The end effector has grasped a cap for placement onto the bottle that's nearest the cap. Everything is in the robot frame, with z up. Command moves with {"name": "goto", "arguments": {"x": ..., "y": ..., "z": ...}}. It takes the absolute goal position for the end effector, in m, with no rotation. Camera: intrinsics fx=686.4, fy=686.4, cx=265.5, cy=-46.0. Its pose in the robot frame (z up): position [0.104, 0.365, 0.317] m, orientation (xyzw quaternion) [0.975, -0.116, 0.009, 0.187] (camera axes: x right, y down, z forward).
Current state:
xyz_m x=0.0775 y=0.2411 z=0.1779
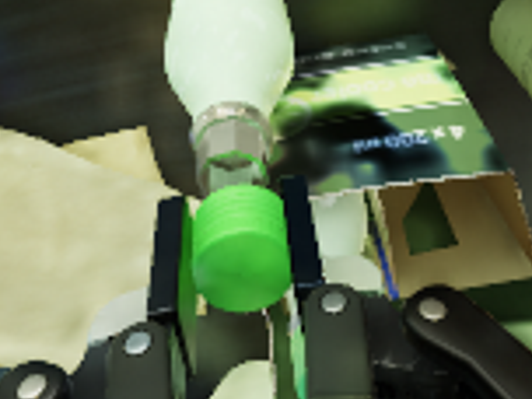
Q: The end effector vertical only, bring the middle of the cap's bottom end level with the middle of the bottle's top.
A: {"name": "goto", "arguments": {"x": 0.0775, "y": 0.2411, "z": 0.1644}}
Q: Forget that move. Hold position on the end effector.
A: {"name": "goto", "arguments": {"x": 0.0775, "y": 0.2411, "z": 0.1779}}
